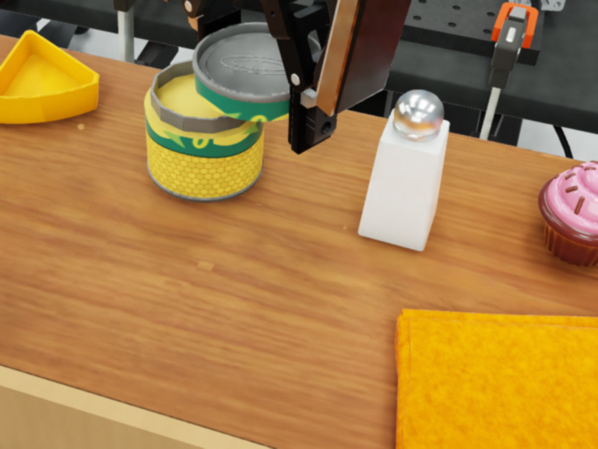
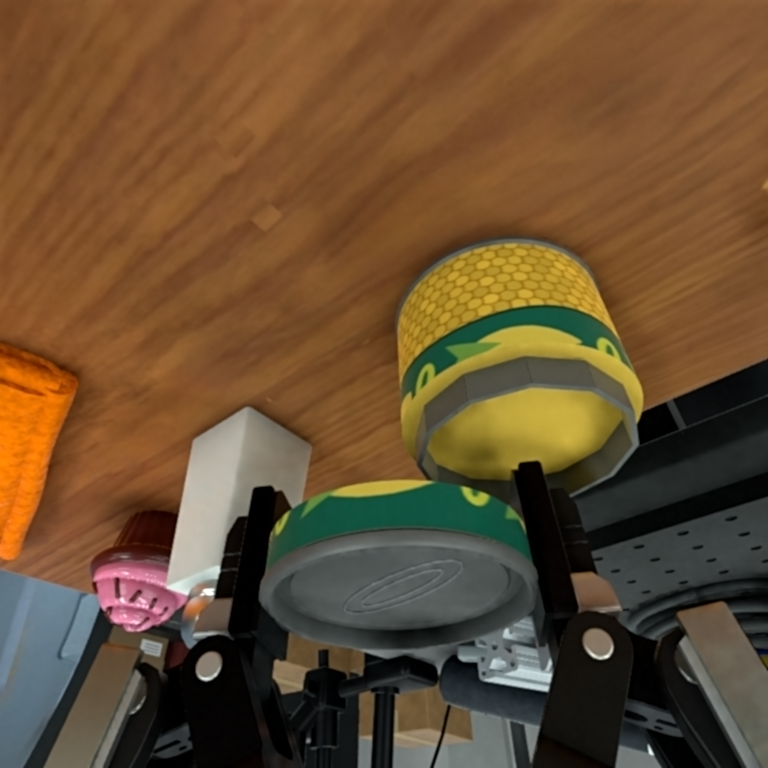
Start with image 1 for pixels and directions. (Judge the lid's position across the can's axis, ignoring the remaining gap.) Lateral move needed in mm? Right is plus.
-27 mm
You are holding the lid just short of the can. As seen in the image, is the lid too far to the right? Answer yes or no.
Yes
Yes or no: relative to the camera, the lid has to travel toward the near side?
No
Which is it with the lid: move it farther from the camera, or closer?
Move it farther from the camera, 22 mm.
